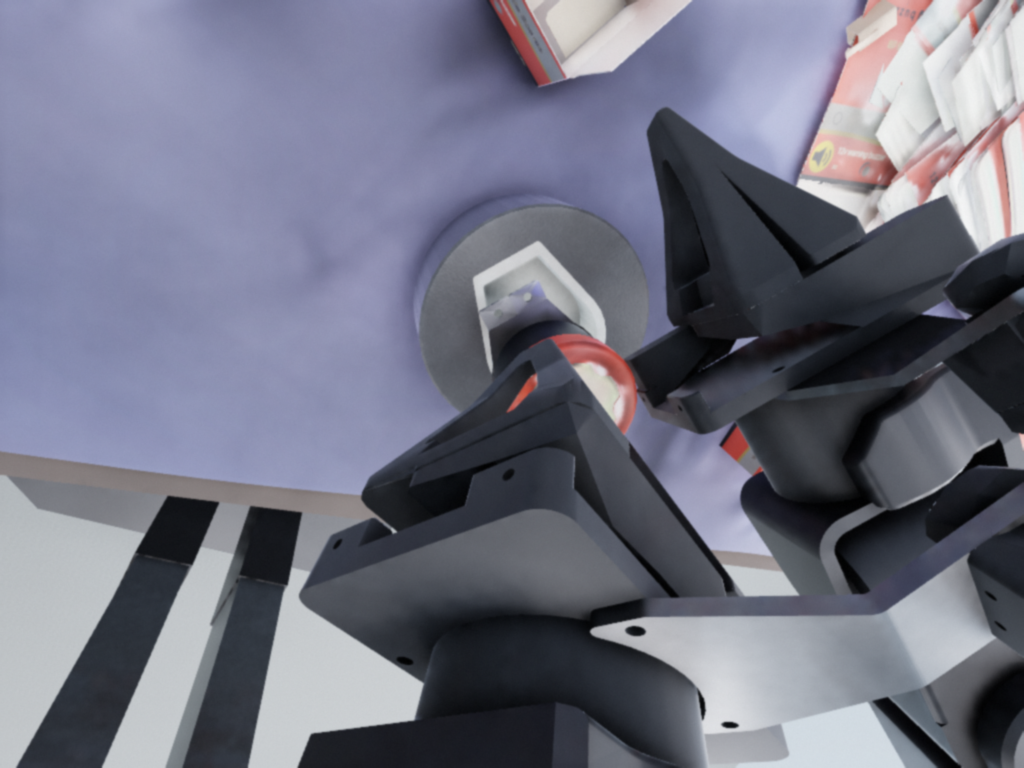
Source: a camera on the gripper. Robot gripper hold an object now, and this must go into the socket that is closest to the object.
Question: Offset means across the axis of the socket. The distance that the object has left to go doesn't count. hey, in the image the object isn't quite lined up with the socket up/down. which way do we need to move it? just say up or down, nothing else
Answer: up
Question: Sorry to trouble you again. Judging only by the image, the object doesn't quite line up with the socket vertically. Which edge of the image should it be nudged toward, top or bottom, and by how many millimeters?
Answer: Top, 1.2 mm
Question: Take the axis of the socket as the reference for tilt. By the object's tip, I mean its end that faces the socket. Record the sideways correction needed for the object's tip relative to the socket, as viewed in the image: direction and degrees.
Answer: Left, 3°
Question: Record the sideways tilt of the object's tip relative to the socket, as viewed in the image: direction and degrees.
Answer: Right, 3°
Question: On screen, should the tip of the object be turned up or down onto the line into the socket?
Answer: up
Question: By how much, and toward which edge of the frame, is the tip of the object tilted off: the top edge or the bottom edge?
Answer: 5° toward the bottom edge
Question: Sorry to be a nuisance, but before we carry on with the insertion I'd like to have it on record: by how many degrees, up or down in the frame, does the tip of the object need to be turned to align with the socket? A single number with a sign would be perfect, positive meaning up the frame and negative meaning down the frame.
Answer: +5°
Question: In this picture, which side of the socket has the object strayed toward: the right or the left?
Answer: It has strayed toward the left.
